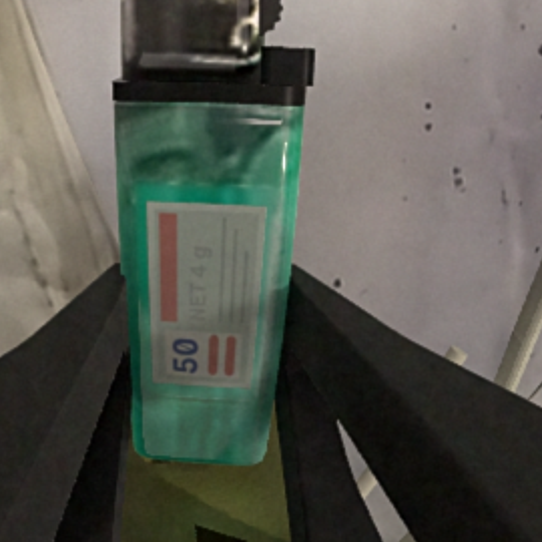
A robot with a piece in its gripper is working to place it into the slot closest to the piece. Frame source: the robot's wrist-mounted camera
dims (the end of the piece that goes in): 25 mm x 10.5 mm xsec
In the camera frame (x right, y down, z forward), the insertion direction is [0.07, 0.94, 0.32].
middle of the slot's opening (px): x=203, y=440
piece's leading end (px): x=200, y=444
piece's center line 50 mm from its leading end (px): x=207, y=192
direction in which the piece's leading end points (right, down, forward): [0.00, 0.91, 0.41]
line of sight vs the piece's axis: 42.9°
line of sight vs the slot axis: 48.8°
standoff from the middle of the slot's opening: 4.8 mm
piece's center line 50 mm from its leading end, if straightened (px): x=180, y=184
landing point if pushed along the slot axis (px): x=201, y=462
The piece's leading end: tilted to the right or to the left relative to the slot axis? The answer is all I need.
left
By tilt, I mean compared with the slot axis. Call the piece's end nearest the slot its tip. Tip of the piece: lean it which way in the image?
Right
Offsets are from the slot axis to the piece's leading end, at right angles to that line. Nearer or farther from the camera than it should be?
nearer
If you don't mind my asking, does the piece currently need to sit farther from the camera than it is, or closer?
farther
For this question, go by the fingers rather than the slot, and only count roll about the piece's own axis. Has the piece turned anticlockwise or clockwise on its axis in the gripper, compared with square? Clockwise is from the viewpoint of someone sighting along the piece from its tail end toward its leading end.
clockwise
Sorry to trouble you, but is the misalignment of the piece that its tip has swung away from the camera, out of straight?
Yes
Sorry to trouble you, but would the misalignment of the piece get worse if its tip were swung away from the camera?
Yes
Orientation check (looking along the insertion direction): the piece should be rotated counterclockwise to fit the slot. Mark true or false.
True
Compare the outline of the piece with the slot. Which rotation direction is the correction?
Counterclockwise
